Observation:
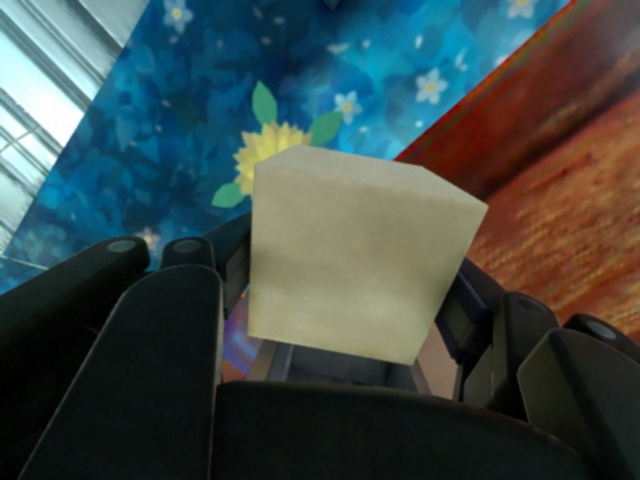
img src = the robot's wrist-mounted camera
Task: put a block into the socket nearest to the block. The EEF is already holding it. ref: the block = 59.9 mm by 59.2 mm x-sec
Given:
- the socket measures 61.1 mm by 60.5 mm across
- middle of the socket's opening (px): (350, 367)
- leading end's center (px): (332, 297)
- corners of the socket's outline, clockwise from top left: (298, 318), (399, 339), (438, 450), (271, 412)
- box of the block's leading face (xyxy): [246, 255, 412, 367]
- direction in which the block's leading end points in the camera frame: [-0.16, 0.88, 0.44]
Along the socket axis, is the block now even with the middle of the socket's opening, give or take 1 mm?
no
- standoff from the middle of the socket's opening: 31.5 mm
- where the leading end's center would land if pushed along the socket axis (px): (320, 353)
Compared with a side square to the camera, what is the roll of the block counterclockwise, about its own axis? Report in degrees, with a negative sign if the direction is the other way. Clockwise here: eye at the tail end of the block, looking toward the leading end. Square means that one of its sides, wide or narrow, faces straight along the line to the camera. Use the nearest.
6
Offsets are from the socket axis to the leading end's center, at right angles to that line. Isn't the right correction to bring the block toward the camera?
Yes
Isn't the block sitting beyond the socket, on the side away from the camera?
Yes
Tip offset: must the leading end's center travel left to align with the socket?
no
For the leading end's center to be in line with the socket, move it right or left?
right
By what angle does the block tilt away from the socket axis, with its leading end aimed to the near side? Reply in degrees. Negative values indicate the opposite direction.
-11
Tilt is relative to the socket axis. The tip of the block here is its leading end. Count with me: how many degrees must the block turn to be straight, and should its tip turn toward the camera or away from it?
11 degrees, toward the camera.
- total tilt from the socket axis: 11 degrees
